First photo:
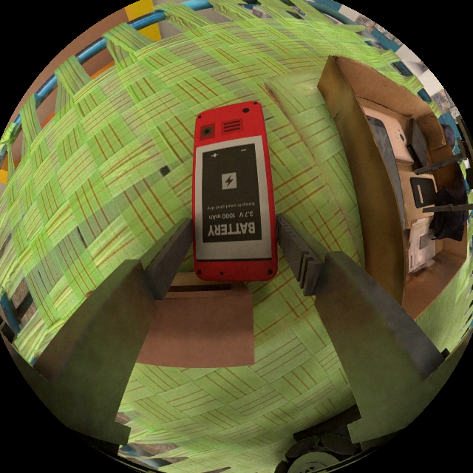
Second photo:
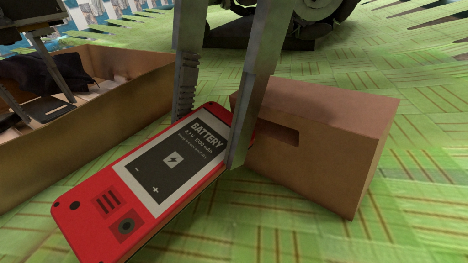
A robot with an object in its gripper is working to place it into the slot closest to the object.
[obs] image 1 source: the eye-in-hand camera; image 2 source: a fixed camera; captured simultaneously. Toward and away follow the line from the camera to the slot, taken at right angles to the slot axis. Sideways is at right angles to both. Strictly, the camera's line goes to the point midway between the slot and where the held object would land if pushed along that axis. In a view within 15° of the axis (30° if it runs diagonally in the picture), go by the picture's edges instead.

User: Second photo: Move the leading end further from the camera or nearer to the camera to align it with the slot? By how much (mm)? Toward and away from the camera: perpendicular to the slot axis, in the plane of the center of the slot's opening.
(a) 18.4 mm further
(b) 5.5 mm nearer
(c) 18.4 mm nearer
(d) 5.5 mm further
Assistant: c
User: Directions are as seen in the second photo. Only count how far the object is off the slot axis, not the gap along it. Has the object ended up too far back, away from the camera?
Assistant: Yes
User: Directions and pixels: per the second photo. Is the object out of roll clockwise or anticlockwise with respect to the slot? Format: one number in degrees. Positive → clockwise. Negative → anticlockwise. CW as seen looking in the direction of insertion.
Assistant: 19
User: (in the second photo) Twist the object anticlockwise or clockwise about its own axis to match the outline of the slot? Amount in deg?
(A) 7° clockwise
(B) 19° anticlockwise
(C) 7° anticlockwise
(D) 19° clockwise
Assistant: B
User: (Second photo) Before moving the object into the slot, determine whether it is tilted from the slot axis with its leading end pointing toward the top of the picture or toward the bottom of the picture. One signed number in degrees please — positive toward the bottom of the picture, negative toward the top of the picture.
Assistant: -1
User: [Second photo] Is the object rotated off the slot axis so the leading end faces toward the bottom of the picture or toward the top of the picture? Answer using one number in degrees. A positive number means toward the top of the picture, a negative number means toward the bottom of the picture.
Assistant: 1
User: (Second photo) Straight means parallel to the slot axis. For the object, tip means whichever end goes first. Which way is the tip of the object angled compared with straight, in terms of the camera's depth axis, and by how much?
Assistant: Toward the camera, 3°
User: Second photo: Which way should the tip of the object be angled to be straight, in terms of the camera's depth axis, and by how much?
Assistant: Away from the camera, 3°
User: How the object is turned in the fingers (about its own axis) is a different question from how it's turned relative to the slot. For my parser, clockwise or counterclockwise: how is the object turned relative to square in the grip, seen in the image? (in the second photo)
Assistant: clockwise
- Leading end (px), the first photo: (236, 279)
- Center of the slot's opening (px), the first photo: (189, 288)
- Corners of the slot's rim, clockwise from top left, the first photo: (146, 291), (154, 285), (230, 283), (232, 289)
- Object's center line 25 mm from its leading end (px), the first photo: (234, 234)
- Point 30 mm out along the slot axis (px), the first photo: (185, 234)
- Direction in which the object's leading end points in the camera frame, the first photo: [0.04, 1.00, -0.06]
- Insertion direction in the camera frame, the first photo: [0.06, 1.00, -0.01]
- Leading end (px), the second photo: (233, 119)
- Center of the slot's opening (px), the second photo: (266, 128)
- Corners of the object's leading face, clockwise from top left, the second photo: (214, 99), (257, 129), (254, 140), (214, 111)
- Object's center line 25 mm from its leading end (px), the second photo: (209, 138)
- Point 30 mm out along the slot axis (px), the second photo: (237, 153)
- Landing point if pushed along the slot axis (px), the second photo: (237, 117)
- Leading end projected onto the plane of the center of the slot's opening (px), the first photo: (236, 286)
